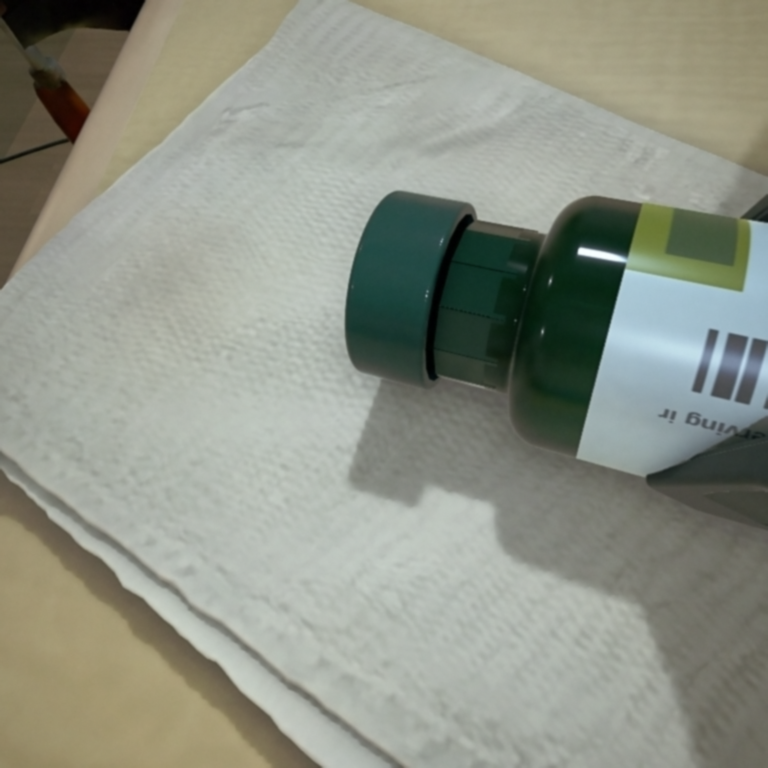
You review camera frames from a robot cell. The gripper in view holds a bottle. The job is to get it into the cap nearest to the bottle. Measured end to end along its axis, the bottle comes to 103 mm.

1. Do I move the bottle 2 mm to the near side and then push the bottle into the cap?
Yes. It's already straight, so go ahead.
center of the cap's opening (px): (452, 299)
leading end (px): (459, 301)
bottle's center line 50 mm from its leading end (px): (716, 357)
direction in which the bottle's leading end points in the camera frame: [-0.93, -0.24, 0.28]
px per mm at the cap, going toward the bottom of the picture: 4.9
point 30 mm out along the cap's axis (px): (601, 331)
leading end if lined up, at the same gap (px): (457, 300)
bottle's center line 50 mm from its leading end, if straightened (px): (716, 355)
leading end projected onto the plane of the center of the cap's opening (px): (454, 300)
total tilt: 1°
